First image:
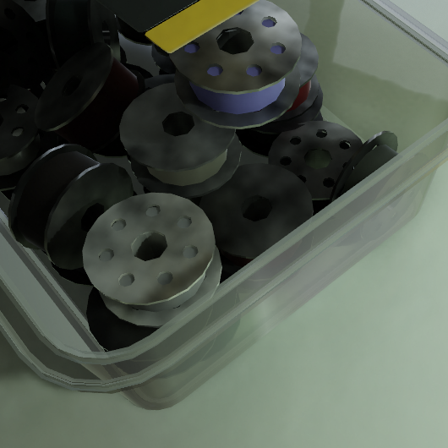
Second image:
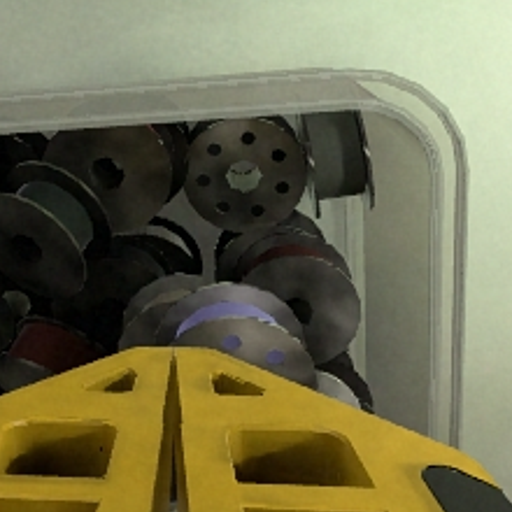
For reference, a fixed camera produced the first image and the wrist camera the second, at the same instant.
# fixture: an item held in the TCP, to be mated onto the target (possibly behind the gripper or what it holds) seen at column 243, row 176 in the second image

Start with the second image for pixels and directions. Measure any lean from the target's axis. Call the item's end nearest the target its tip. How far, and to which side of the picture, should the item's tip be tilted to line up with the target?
4.1° to the right

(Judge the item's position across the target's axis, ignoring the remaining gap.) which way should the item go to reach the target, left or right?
right

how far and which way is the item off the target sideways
3.9 mm left

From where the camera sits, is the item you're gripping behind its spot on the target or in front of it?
Behind
